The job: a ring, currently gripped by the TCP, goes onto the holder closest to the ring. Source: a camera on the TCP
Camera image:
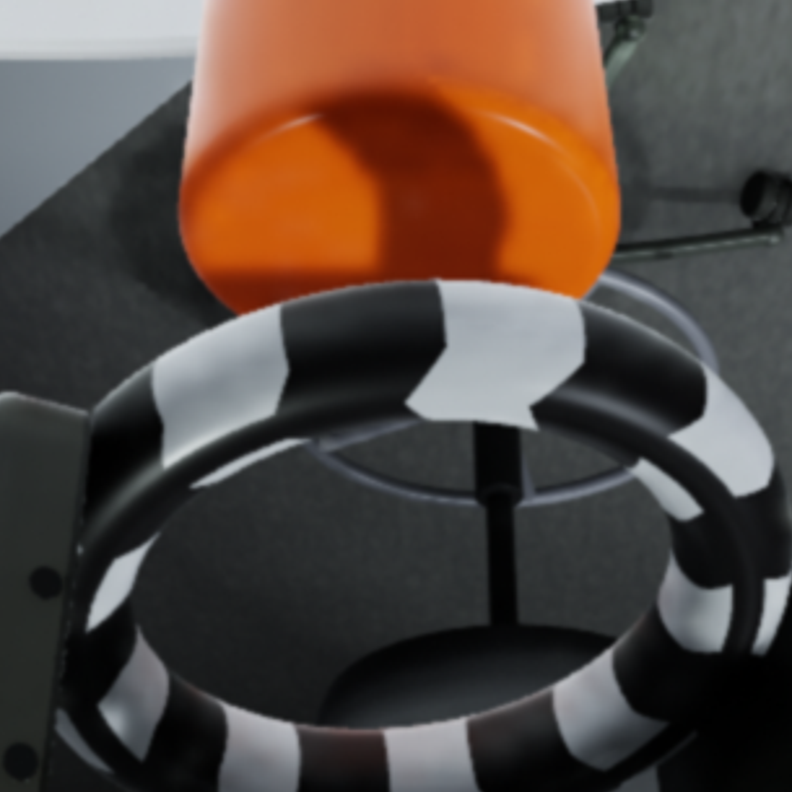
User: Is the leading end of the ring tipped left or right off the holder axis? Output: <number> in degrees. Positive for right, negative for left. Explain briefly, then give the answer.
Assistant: Leading end at (395, 538)
10 mm back along its center line: (410, 641)
If it were straight, that would be at (395, 656)
The difference has a component of 14.5 px right
At about 13.23 px/mm, that's 14.5 / 13.23 = 1.1 mm
Its back end leans asin(1.1 / 10) = 6° that way, so its leading end points left
So: -6
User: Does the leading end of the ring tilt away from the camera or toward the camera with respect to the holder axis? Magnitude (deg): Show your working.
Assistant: If it were straight, the ring would be seen about 61° from end-on
It's seen about 50° from end-on
Its back end leans 61 - 50 = 11° toward the camera, so its leading end points away from the camera
So: away, 11 deg
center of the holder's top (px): (398, 251)
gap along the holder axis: 29.4 mm
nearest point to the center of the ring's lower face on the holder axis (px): (399, 542)
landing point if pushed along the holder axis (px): (395, 246)
